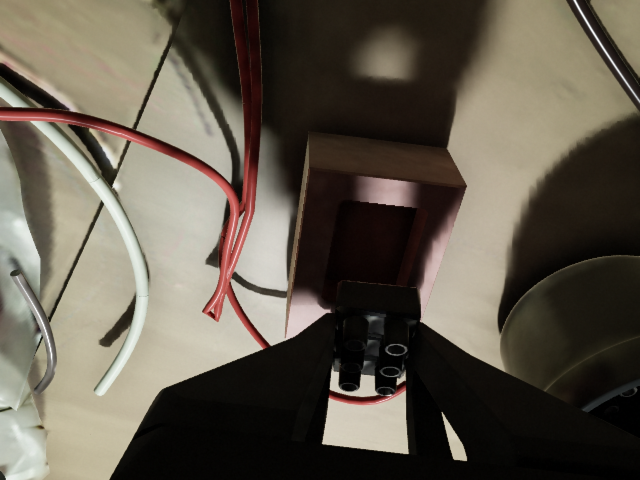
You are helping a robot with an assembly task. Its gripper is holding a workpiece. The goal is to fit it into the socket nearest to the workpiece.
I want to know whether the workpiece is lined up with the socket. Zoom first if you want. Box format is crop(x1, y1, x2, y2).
crop(260, 160, 560, 460)
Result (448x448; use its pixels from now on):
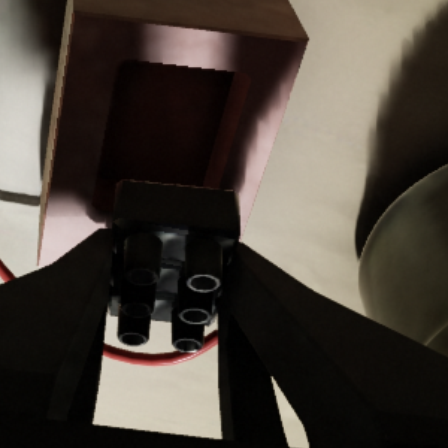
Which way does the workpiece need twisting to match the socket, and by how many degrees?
Clockwise, 5.9°
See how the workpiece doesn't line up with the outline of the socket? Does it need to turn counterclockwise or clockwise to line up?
clockwise
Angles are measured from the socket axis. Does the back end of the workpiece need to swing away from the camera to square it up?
No
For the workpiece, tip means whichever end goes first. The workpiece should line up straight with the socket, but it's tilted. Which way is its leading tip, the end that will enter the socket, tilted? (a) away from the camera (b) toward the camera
b
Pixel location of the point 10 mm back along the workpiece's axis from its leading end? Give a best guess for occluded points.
[167, 280]
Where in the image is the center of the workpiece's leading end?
[169, 233]
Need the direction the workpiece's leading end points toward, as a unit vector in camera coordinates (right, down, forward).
[0.10, -0.72, 0.68]
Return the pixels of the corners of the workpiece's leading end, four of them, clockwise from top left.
[117, 174], [240, 186], [213, 283], [108, 272]
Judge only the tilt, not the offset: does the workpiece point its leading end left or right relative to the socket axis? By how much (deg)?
9.0° right
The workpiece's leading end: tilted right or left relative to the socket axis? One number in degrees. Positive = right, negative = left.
9.0
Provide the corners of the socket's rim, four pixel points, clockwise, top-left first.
[118, 58], [252, 73], [208, 221], [90, 209]
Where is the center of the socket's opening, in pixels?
[167, 145]
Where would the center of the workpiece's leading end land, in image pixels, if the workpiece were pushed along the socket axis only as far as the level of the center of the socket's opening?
[166, 212]
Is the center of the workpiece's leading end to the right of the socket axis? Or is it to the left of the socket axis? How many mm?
2 mm left
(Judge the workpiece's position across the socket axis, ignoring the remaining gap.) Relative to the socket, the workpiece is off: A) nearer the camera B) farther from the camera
B
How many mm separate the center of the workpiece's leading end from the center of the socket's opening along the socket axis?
6 mm
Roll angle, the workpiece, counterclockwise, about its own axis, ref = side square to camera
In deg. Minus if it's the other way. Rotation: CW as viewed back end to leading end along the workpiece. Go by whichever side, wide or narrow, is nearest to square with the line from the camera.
-4.5
